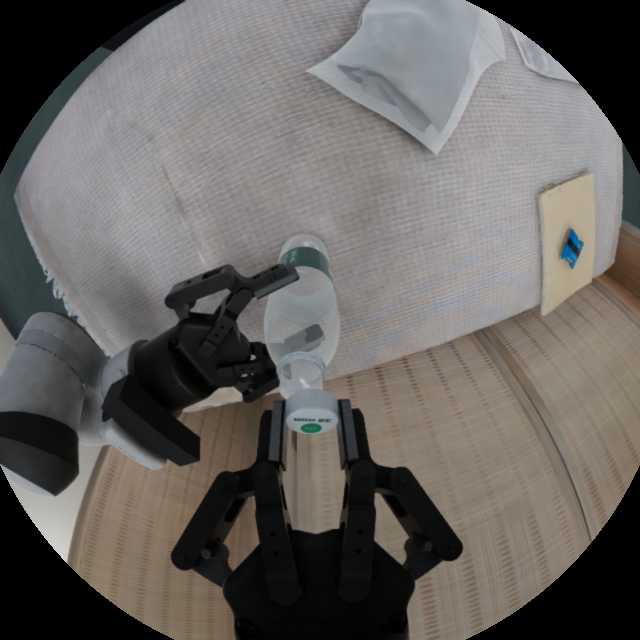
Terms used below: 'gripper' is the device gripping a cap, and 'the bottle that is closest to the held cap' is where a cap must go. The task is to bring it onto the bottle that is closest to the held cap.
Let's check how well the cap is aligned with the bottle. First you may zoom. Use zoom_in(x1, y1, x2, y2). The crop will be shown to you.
zoom_in(270, 330, 380, 440)
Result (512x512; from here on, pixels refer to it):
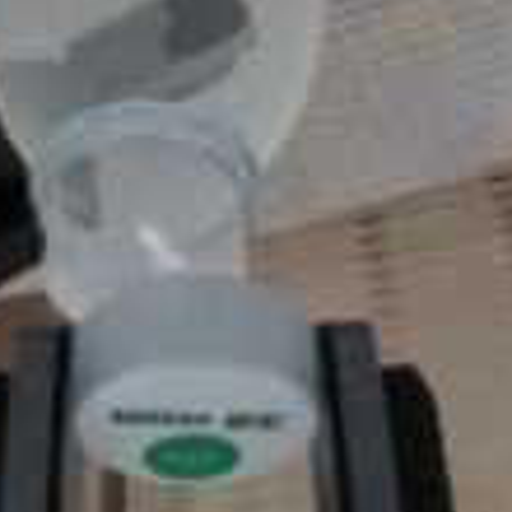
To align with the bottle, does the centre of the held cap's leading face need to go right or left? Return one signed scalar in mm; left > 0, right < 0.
6.3
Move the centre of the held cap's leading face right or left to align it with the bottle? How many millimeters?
6.3 mm left
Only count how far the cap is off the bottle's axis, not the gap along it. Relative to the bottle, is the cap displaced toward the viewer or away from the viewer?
Away from the viewer
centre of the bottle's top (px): [144, 282]
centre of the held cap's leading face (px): [194, 344]
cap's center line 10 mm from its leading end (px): [196, 410]
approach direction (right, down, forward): [-0.04, -0.58, 0.81]
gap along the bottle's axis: 5.6 mm
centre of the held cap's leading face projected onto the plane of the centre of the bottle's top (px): [193, 310]
